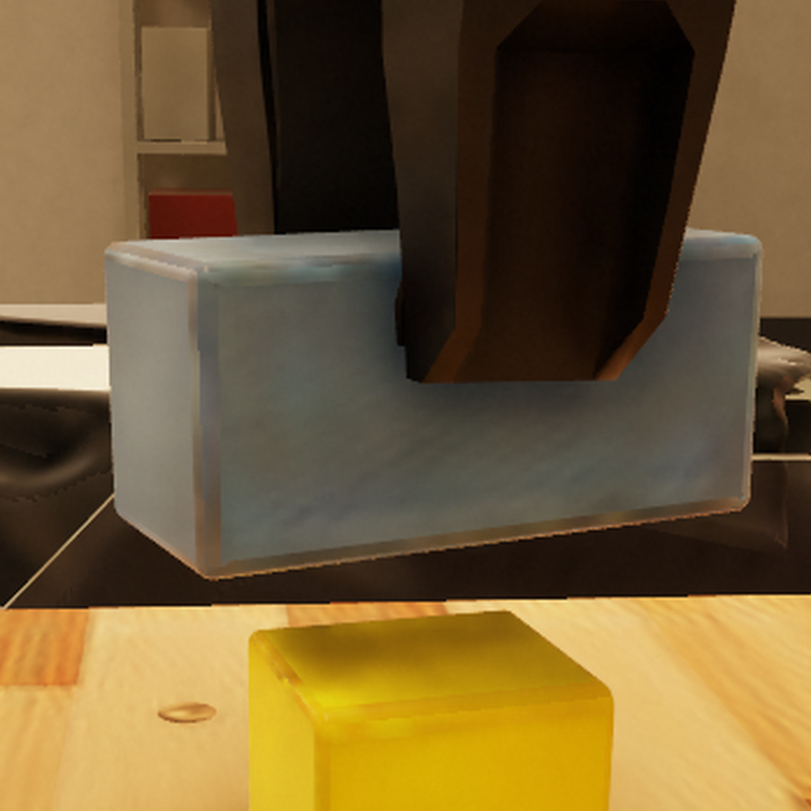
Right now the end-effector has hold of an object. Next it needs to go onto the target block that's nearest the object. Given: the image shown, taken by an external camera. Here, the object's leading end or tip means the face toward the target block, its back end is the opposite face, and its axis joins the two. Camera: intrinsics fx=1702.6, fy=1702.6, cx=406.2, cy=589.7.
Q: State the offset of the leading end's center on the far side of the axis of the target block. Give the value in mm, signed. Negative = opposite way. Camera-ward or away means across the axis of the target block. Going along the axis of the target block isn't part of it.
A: 9
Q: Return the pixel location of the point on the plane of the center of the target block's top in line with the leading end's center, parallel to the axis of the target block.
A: (431, 629)
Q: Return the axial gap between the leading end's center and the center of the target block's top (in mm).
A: 13 mm
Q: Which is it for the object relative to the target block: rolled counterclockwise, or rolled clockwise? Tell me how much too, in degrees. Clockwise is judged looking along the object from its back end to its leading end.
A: Counterclockwise, 8°
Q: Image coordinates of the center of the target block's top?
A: (422, 654)
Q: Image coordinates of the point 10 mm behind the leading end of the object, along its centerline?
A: (433, 420)
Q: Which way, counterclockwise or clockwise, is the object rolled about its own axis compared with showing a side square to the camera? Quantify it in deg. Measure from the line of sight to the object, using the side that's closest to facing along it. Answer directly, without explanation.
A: Counterclockwise, 27°
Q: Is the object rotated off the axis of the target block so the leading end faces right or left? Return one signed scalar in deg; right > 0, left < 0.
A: 1
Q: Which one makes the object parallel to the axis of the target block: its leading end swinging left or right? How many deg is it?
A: Left, 1°
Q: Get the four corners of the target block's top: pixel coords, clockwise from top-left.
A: (243, 624), (512, 604), (621, 688), (313, 717)
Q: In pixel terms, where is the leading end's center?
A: (433, 515)
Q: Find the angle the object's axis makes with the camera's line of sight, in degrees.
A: 76°
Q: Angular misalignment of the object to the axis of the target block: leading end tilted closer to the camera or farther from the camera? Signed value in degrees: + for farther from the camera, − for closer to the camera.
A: 0
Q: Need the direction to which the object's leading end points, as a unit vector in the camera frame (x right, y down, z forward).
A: [0.01, 0.96, 0.28]
